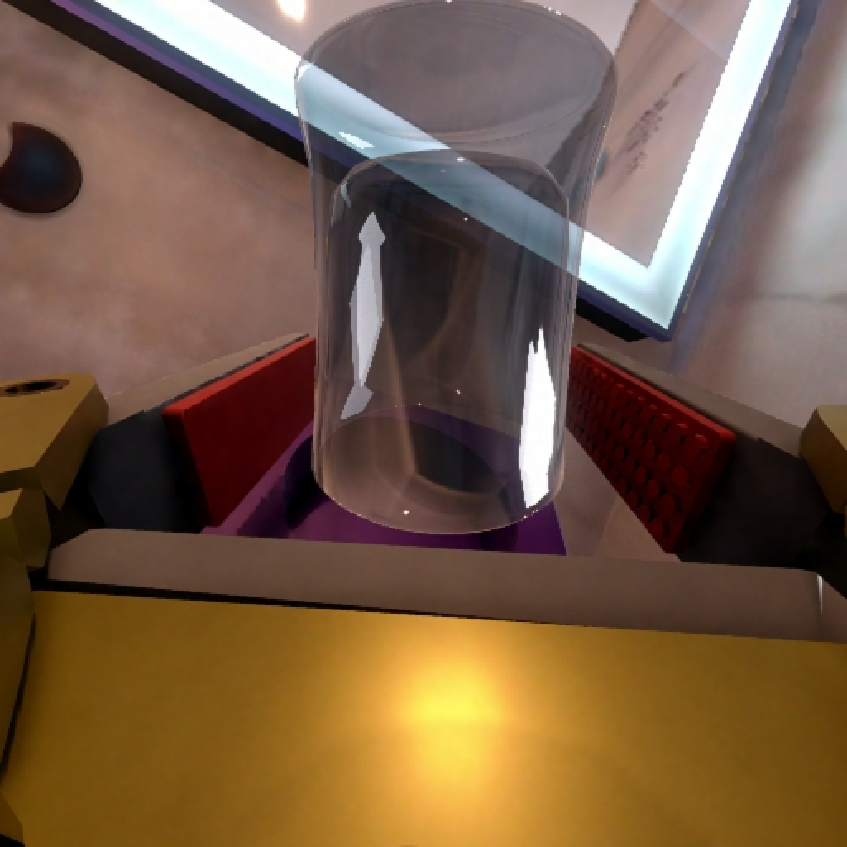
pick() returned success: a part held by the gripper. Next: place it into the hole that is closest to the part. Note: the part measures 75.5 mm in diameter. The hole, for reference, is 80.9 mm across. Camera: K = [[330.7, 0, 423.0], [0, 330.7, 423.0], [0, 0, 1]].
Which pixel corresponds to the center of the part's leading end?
(436, 448)
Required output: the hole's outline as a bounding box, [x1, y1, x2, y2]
[282, 416, 517, 608]
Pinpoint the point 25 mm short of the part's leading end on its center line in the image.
(440, 372)
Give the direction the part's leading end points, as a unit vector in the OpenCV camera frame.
[-0.03, 0.90, 0.43]
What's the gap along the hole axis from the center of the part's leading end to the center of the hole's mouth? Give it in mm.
19 mm
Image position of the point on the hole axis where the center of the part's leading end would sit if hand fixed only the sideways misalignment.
(424, 445)
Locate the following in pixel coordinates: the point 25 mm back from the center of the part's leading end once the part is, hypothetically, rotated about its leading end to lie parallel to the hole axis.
(464, 381)
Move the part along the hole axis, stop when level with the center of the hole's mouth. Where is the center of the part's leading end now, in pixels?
(419, 489)
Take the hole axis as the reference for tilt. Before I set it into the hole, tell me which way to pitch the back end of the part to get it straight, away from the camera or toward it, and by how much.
Toward the camera by 6°
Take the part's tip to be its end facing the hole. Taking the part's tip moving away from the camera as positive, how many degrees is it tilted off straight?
-6°
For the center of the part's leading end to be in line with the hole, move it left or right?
Left
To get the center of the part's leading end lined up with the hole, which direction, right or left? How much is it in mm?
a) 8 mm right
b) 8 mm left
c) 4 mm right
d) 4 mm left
d
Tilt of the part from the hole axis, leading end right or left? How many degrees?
17° right
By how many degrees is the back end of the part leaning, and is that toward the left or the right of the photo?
17°, toward the left.
